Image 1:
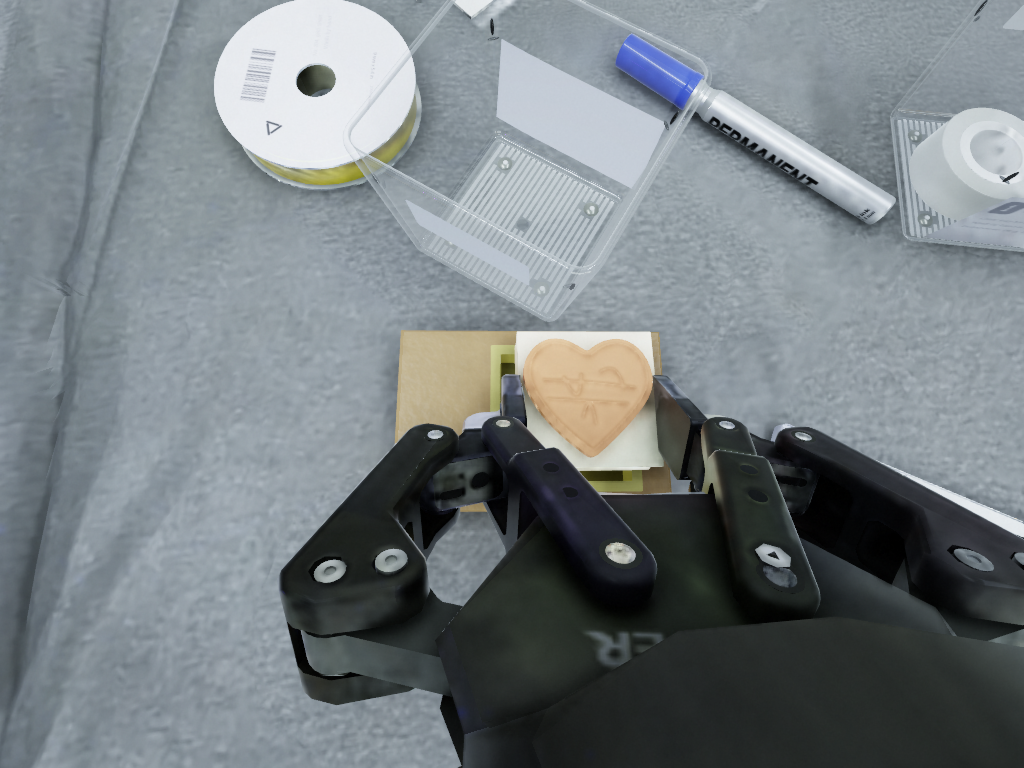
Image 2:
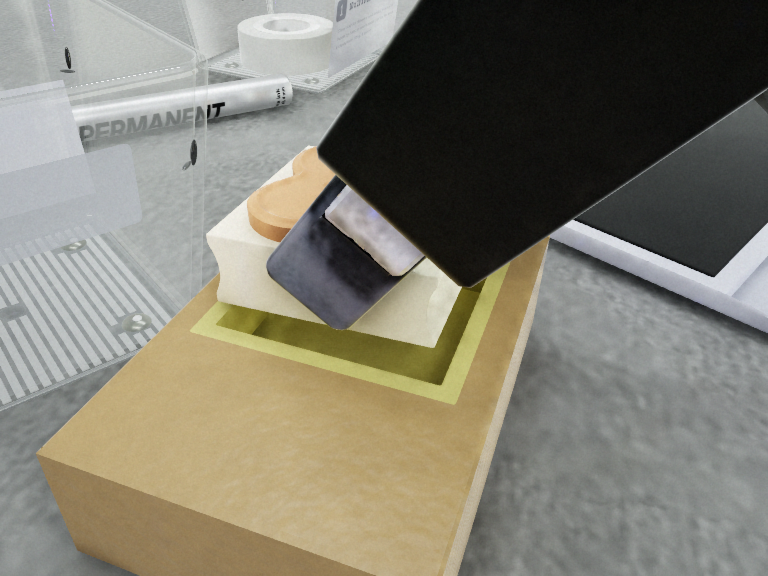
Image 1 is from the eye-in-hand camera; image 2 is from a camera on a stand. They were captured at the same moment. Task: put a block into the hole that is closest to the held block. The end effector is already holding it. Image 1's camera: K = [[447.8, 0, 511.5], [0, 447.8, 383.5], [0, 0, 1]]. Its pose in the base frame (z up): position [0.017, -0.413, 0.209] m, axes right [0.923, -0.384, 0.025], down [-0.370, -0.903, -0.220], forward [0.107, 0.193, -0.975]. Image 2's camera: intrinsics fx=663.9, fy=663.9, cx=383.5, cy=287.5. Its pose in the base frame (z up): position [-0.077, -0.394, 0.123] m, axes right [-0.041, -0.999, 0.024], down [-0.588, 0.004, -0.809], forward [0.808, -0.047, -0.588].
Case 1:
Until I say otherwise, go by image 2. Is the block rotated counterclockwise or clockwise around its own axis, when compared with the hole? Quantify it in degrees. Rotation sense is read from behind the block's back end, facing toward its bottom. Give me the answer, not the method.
Counterclockwise, 0.6°
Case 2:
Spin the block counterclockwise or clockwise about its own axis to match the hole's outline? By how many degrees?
Clockwise, 0.6°
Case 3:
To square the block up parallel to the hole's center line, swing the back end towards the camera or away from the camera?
Towards
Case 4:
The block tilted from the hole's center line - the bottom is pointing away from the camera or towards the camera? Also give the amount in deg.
Towards, 1.7°
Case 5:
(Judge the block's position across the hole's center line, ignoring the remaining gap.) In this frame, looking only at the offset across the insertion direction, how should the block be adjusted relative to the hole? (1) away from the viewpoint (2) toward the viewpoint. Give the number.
2
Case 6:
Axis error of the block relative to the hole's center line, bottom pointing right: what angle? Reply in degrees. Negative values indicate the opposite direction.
1.6
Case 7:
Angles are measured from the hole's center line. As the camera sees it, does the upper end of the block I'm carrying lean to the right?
No
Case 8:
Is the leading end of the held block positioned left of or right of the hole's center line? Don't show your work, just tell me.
Left
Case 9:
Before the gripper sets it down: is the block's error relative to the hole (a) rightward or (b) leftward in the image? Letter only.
b
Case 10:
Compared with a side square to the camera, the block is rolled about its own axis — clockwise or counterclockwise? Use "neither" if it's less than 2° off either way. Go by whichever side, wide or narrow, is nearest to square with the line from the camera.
Clockwise
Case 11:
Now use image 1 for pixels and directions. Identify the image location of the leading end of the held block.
(579, 406)
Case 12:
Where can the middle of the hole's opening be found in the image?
(564, 415)
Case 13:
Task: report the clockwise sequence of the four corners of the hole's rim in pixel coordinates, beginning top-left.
(500, 354), (624, 354), (632, 481), (500, 481)
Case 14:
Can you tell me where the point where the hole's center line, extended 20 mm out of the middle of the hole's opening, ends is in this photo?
(572, 407)
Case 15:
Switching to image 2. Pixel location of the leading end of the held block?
(362, 264)
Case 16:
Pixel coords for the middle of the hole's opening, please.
(367, 286)
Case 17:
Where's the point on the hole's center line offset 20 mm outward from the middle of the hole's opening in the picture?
(368, 213)
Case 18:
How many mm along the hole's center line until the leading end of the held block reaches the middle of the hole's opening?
2 mm
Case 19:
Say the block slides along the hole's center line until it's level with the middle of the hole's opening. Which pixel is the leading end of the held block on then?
(362, 270)
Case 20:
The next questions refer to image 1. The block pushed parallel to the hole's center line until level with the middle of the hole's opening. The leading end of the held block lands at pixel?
(578, 407)
